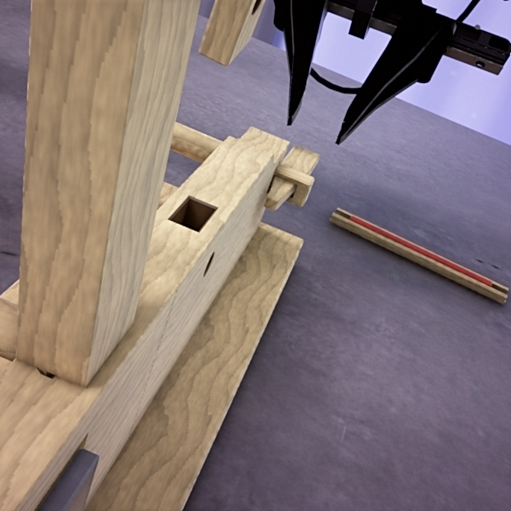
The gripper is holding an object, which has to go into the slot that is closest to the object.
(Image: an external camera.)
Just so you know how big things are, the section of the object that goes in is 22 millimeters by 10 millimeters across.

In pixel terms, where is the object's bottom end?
x=224, y=47
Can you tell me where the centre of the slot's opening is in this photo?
x=194, y=213
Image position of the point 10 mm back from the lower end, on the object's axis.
x=234, y=19
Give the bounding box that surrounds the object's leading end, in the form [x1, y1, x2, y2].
[196, 27, 250, 69]
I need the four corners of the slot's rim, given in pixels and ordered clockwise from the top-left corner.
x=189, y=195, x=217, y=207, x=198, y=232, x=168, y=219
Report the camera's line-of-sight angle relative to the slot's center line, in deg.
63°
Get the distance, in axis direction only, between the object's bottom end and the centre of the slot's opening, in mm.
61 mm
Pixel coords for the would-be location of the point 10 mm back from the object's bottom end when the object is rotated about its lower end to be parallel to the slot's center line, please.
x=233, y=16
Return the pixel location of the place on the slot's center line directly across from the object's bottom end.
x=246, y=49
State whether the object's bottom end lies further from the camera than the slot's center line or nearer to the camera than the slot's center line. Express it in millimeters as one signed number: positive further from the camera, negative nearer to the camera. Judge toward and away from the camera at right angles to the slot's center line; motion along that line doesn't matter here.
-7
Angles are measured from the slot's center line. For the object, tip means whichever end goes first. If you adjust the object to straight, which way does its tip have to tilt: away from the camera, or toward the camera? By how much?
Toward the camera, 13 degrees
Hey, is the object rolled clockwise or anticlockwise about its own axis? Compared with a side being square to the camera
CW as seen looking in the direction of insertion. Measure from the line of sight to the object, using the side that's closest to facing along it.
clockwise
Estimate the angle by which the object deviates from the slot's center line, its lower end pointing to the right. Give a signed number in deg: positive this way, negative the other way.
-3
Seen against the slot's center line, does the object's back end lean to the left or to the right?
right
